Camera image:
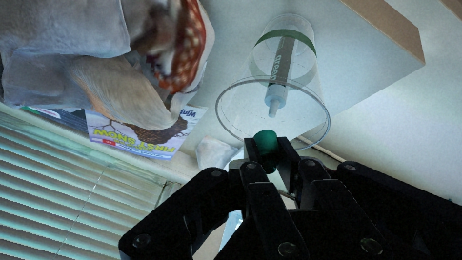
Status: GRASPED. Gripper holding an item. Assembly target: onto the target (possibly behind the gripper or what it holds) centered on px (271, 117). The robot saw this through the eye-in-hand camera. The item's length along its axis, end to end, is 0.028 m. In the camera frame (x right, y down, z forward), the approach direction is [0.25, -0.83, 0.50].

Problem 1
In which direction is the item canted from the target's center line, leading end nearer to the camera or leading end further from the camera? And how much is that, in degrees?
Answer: Further, 7.8°
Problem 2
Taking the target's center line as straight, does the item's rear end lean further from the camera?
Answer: No
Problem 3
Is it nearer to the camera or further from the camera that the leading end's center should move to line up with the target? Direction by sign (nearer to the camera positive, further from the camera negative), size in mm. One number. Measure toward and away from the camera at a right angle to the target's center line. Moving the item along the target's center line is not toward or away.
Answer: -8.6
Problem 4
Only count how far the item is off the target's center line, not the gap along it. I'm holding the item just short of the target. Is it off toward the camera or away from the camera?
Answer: It's off toward the camera.
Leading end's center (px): (264, 137)
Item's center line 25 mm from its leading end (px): (268, 167)
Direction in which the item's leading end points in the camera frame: [-0.01, -0.78, 0.62]
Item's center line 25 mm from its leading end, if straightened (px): (257, 168)
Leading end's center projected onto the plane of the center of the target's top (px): (270, 110)
